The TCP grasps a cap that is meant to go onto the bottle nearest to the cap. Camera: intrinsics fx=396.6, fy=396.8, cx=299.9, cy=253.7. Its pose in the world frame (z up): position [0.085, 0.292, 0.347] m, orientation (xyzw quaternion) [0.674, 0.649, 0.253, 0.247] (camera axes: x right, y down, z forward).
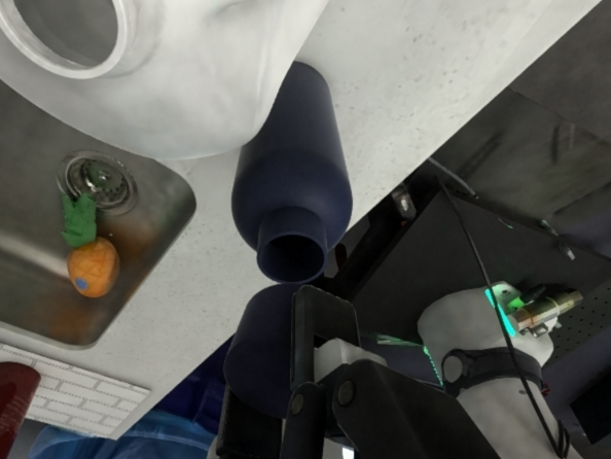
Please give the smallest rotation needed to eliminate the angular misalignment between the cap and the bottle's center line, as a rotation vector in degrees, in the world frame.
[-10, 7, 0]
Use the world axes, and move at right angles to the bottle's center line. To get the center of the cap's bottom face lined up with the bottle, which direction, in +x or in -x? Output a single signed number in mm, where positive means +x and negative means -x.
13
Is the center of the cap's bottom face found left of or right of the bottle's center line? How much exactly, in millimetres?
right, 2 mm
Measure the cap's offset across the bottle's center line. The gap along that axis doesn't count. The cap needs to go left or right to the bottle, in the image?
Left
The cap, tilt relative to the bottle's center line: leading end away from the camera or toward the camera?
away
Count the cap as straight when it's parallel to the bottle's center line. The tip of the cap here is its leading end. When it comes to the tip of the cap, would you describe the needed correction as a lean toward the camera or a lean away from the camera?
Toward
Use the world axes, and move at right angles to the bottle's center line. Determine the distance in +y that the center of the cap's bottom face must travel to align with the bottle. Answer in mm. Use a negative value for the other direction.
-2
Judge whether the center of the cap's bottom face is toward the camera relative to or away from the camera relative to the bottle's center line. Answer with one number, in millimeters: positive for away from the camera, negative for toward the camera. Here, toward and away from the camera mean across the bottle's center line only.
-13
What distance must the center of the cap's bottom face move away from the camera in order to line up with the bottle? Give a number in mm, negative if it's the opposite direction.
13
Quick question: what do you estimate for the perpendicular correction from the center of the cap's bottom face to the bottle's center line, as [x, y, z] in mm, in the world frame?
[13.0, -2.3, 0.0]
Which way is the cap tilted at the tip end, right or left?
Right
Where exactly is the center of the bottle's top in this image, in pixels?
[292, 259]
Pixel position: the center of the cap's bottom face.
[297, 324]
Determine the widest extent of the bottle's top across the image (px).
71 px
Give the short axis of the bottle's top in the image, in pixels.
53 px
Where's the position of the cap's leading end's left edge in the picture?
[244, 318]
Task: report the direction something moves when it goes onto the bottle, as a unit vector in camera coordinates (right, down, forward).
[-0.02, -0.66, 0.75]
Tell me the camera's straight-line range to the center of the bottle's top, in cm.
20.2 cm
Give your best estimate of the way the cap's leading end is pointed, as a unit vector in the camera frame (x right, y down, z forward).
[0.15, -0.56, 0.82]
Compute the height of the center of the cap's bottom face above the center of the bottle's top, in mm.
52 mm
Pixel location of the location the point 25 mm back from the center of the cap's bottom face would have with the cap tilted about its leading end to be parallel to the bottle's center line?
[298, 383]
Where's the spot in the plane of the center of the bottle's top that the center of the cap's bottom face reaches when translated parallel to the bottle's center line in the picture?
[296, 239]
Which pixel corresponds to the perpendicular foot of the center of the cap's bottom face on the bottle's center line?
[293, 345]
